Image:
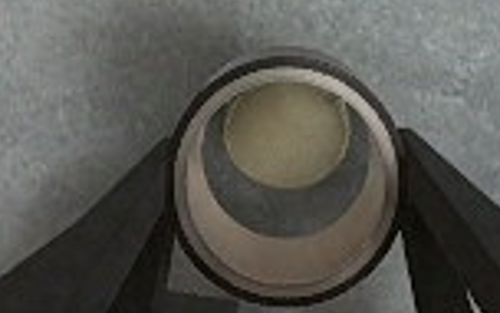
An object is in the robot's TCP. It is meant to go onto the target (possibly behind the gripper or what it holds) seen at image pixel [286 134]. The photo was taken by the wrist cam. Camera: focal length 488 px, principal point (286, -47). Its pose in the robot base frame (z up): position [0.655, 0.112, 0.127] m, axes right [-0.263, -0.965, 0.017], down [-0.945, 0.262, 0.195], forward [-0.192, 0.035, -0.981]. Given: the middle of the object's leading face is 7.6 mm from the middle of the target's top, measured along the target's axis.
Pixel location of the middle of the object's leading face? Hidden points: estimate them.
(286, 151)
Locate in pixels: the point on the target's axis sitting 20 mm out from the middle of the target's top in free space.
(288, 188)
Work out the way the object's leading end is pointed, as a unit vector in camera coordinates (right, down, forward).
[0.00, 0.05, 1.00]
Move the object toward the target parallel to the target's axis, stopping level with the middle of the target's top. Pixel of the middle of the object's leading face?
(285, 133)
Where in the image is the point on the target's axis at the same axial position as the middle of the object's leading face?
(287, 153)
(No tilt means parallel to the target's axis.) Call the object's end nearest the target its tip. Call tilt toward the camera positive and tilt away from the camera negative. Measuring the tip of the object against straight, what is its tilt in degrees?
-14°
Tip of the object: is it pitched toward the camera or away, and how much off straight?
Away, 14°
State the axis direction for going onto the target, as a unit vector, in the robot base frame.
[0.00, 0.00, -1.00]
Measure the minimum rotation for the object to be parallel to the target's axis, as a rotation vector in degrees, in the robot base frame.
[-3, -14, 0]
